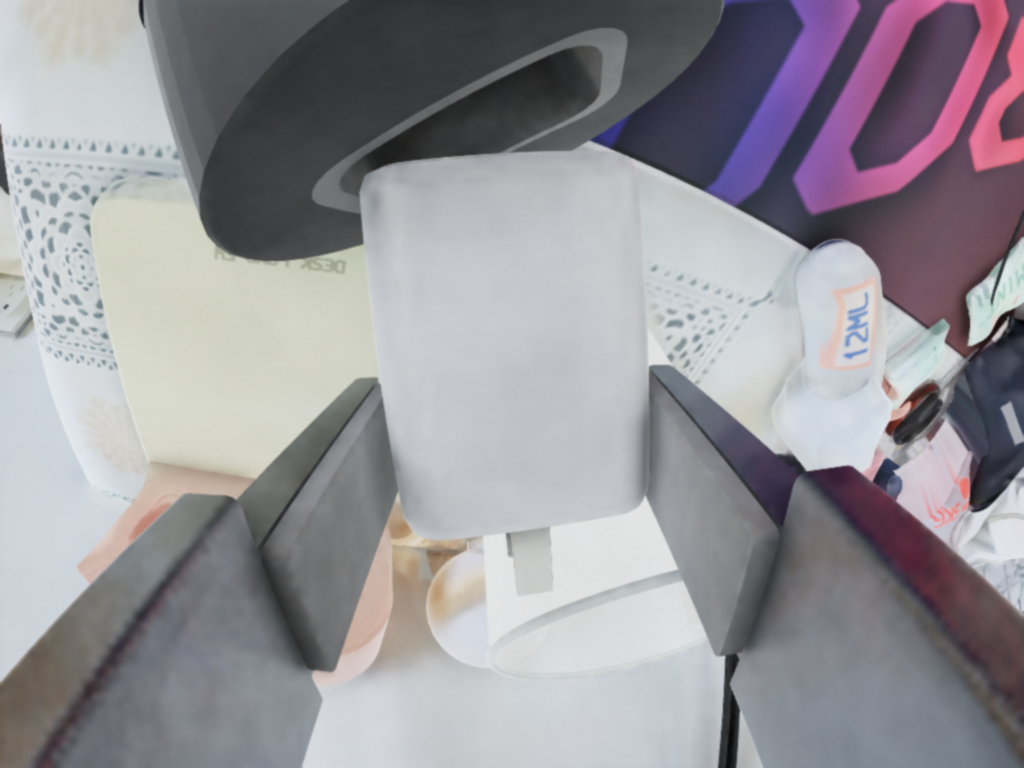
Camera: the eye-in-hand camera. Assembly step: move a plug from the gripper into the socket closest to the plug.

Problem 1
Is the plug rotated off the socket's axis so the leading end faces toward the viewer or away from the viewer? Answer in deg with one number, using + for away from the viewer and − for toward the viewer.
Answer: -3
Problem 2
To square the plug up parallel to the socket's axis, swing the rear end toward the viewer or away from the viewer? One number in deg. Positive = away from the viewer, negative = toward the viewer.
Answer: -3
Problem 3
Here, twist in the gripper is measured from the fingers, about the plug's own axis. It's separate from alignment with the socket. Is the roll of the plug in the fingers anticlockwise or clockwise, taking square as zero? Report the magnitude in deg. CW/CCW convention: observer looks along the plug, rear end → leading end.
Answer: 7° clockwise
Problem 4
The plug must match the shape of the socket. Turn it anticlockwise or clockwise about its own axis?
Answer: anticlockwise
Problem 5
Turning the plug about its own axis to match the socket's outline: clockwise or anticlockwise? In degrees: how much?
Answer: 15° anticlockwise
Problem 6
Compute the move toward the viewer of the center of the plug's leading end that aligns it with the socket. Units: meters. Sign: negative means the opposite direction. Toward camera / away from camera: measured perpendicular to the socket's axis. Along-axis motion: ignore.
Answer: -0.0033
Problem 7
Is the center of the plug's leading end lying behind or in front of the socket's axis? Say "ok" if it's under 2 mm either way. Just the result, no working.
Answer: in front
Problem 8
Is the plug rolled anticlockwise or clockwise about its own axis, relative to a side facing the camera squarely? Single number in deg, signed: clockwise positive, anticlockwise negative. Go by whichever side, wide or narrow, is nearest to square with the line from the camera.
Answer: 6
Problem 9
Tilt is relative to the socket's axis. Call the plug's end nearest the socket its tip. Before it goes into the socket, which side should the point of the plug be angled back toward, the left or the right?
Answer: It should be angled back toward the left.
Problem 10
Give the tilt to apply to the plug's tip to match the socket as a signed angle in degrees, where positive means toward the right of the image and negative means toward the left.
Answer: -22°
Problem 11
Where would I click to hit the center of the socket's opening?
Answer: [479, 133]
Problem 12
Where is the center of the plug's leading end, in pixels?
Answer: [495, 167]
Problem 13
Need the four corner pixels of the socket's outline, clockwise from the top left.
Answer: [319, 186], [604, 31], [599, 105], [398, 209]
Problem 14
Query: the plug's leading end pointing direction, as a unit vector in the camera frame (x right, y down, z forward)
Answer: [-0.08, -0.97, -0.24]
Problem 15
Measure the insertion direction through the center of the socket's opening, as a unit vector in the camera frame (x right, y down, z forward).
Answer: [-0.44, -0.89, -0.14]
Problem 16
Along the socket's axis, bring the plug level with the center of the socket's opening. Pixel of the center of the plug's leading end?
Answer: [473, 127]
